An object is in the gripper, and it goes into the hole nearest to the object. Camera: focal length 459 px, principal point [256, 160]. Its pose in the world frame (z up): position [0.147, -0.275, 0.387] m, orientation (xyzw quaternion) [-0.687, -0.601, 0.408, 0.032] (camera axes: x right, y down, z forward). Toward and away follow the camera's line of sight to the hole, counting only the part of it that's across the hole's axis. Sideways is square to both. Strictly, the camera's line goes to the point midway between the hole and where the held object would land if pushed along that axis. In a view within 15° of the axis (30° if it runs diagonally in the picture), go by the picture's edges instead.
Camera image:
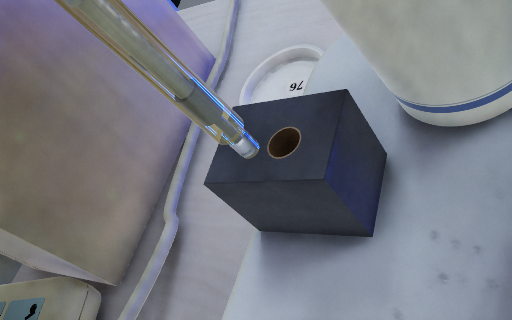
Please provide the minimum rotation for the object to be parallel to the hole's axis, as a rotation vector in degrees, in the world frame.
[-1, -3, 0]

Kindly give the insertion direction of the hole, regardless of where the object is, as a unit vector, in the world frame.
[0.00, 0.00, -1.00]

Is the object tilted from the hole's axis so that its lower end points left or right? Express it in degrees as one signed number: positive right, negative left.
2.5

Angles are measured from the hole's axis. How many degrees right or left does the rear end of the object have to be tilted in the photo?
2.5° right.

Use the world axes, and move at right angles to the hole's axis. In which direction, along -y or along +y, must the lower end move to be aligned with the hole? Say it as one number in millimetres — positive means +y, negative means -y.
6.5

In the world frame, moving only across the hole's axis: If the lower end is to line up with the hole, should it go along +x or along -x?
-x

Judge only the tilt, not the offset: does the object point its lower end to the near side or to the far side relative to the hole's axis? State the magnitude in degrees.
far side, 1.8°

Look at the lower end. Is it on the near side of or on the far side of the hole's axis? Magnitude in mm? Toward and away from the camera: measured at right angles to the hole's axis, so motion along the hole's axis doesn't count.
near side, 1.9 mm

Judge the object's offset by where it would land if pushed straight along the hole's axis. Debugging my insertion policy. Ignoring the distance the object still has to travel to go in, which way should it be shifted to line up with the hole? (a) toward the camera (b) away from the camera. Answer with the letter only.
b
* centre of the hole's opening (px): [283, 142]
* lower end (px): [251, 150]
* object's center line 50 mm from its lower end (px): [129, 38]
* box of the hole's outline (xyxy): [268, 128, 299, 157]
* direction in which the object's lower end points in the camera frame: [0.54, 0.49, 0.69]
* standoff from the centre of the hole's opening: 8.5 mm
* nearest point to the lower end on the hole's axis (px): [270, 126]
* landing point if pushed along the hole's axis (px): [265, 164]
